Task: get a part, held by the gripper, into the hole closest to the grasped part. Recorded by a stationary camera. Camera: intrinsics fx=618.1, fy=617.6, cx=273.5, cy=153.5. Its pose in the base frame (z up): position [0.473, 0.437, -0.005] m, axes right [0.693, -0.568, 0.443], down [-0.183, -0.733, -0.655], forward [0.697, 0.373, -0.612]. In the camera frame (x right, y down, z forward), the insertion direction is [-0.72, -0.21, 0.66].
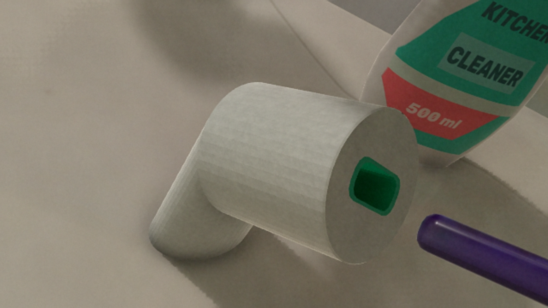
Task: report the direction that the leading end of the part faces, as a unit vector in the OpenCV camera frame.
[-0.82, -0.35, 0.45]

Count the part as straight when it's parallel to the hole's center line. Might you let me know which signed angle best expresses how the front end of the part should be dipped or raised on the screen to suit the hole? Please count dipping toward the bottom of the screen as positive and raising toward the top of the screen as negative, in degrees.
+6°

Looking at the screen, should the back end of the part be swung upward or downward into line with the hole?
upward

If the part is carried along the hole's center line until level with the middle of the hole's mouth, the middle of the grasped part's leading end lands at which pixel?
(358, 207)

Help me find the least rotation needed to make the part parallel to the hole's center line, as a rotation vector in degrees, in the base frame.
[-11, -6, -9]

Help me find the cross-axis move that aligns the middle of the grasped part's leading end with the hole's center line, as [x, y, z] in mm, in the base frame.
[8.7, 2.6, 3.7]

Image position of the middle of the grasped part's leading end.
(424, 229)

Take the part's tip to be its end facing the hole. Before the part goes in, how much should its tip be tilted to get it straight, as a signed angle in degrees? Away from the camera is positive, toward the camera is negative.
+15°

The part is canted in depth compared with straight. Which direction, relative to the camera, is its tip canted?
Toward the camera

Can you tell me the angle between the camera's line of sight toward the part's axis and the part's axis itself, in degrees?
78°

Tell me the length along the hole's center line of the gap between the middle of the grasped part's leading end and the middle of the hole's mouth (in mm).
23 mm

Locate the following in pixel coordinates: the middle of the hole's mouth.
(375, 187)

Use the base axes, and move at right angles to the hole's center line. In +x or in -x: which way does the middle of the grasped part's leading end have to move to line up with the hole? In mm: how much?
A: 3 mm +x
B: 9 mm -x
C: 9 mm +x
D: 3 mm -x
C

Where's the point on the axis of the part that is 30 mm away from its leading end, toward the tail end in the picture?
(529, 275)

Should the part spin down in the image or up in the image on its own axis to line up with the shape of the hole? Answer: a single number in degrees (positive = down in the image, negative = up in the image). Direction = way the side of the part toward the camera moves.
-3

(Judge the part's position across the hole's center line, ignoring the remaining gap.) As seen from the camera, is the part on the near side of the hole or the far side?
near

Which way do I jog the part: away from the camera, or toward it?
away
